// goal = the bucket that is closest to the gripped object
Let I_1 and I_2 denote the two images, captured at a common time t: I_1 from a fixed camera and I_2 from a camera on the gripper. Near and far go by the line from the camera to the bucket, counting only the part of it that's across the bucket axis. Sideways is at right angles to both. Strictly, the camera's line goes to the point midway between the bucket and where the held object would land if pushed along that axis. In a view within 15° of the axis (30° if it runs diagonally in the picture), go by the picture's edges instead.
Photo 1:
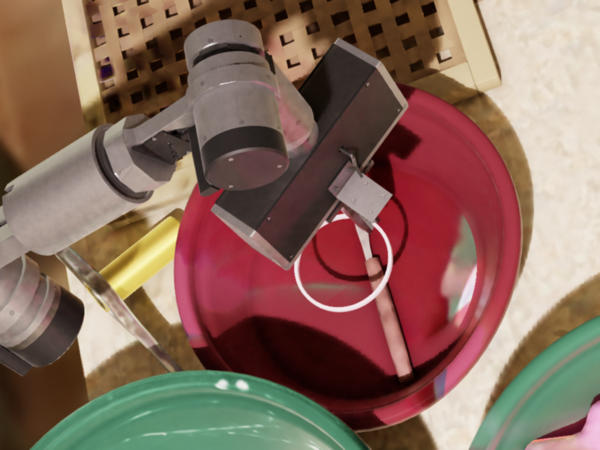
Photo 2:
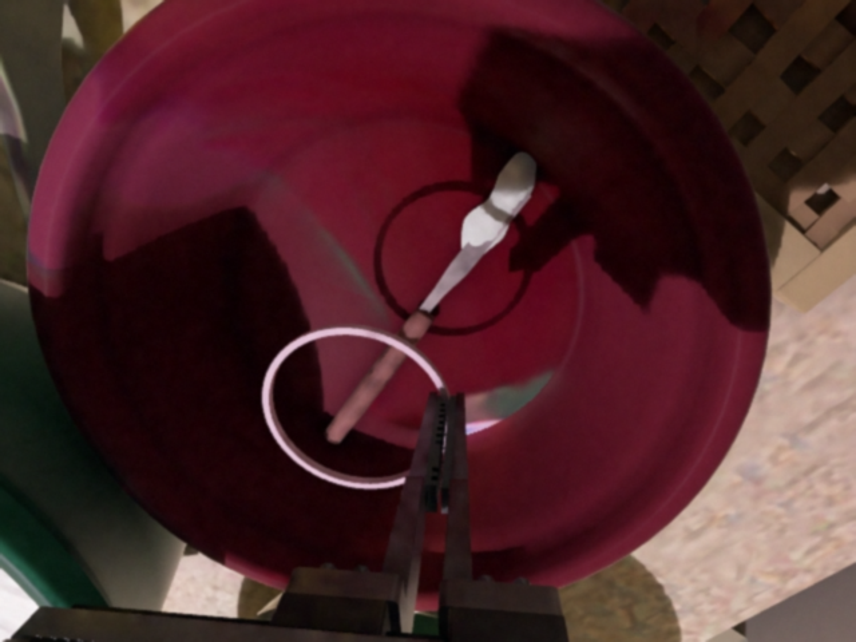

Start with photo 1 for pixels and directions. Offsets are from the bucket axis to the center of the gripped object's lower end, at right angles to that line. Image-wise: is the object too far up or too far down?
Too far down

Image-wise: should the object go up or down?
Up

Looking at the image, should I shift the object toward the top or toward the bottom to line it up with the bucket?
Shift it toward the top of the image.

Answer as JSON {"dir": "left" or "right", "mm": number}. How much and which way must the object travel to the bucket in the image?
{"dir": "left", "mm": 3.9}
